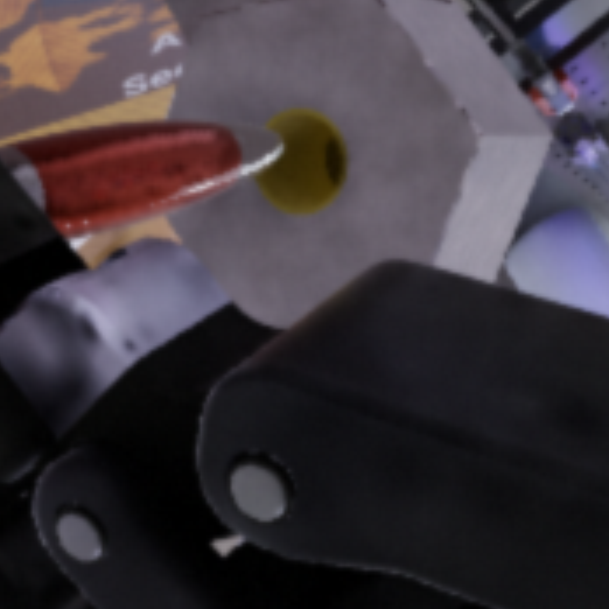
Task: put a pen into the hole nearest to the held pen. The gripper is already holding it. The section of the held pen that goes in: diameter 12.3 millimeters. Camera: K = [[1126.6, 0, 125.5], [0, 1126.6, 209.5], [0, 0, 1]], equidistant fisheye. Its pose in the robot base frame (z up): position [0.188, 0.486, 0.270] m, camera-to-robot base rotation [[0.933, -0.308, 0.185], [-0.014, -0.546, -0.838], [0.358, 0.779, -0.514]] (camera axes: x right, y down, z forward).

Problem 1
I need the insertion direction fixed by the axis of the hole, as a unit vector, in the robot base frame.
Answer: [0.71, -0.65, -0.25]
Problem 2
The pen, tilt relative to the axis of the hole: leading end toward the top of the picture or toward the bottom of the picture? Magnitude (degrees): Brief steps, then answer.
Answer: Leading end at [274, 144]
30 mm back along its center line: [142, 170]
If it were straight, that would be at [162, 147]
The difference has a component of 21.5 px toward the bottom of the picture
At about 7.85 px/mm, that's 21.5 / 7.85 = 2.7 mm
Its back end leans asin(2.7 / 30) = 5° that way, so its leading end points toward the top of the picture
Final answer: up, 5 deg
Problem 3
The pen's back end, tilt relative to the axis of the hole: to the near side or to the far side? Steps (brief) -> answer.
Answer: If it were straight, the pen would be seen about 28° from end-on
It's seen about 35° from end-on
Its back end leans 35 - 28 = 7° to the far side, so its leading end points to the near side
Final answer: far side
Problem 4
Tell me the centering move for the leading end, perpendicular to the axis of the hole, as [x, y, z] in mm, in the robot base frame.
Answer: [-2.2, -2.7, 0.8]
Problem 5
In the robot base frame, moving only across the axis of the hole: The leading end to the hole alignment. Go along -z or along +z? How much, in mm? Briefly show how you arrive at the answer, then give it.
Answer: Move toward the bottom of the picture ≈ 2.8 mm, along [-0.26, -0.58, 0.77]
Move to the far side ≈ 2.3 mm, along [-0.65, -0.49, -0.58]
z: 2.8 × 0.77 + 2.3 × -0.58 = 0.8 mm
Final answer: +z, 0.8 mm
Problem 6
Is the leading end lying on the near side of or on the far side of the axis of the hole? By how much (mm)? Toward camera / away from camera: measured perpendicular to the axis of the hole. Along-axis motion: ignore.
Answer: near side, 2.3 mm
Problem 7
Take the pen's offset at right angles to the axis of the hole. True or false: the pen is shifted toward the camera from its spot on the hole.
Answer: True
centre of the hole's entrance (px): [299, 161]
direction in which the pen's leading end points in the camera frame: [0.67, -0.15, 0.73]
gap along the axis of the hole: 12.4 mm
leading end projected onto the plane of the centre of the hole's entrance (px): [311, 143]
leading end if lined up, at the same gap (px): [262, 163]
